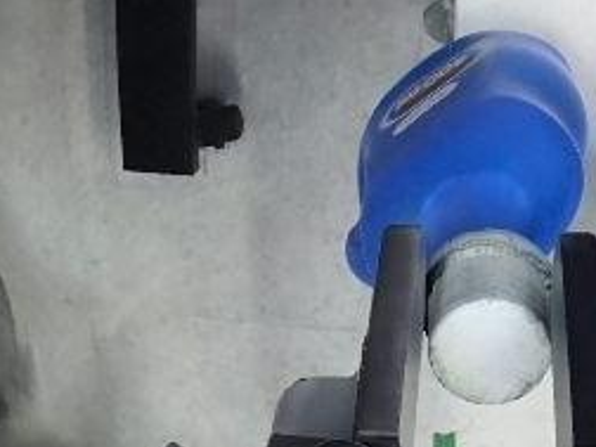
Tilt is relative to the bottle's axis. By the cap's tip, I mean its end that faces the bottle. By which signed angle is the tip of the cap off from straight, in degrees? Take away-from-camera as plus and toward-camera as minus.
+4°

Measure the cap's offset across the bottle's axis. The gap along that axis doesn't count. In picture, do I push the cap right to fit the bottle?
No

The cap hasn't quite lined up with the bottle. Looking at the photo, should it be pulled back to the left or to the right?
It should be pulled back to the left.
